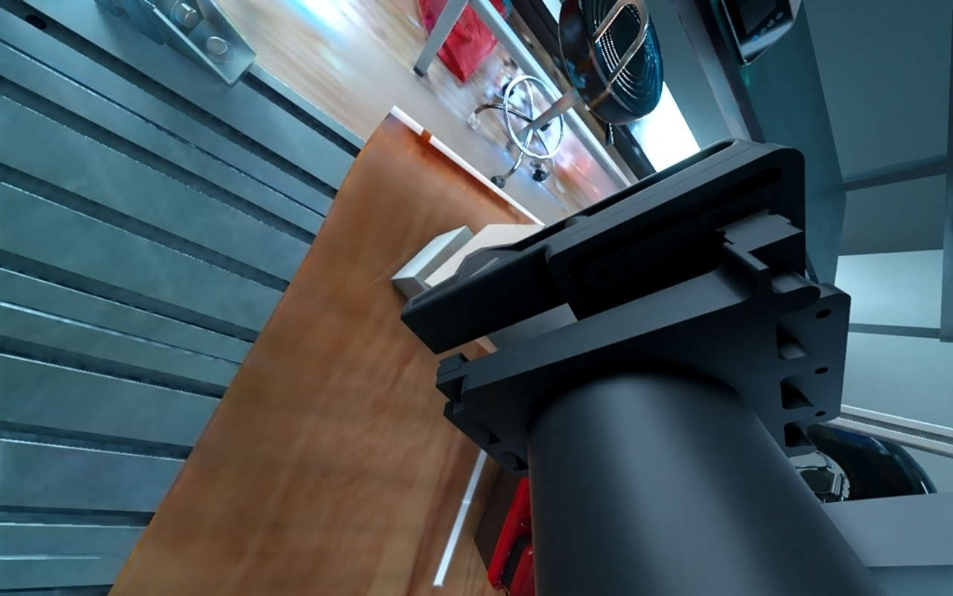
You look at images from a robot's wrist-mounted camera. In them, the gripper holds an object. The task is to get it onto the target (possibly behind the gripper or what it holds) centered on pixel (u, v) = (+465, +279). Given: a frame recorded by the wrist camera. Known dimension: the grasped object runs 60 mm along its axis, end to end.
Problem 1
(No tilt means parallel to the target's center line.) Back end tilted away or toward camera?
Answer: toward

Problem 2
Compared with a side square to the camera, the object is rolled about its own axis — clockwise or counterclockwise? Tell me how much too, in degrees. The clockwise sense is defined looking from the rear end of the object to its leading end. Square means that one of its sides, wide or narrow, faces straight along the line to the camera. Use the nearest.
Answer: Clockwise, 27.8°

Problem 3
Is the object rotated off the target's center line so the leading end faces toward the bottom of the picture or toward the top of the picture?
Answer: Up

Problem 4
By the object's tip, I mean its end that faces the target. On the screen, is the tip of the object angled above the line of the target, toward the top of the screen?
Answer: Yes

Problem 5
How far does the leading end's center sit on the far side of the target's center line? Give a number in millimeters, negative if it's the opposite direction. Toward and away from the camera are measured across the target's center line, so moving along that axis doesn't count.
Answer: 0

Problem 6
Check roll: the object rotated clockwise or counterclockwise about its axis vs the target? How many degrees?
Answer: Counterclockwise, 0.4°
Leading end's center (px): (480, 284)
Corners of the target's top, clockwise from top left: (412, 276), (466, 224), (508, 282), (463, 334)
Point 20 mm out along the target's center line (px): (479, 278)
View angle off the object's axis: 29.4°
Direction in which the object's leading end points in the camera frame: [-0.44, -0.23, 0.87]
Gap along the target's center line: 22 mm
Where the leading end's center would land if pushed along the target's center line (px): (465, 284)
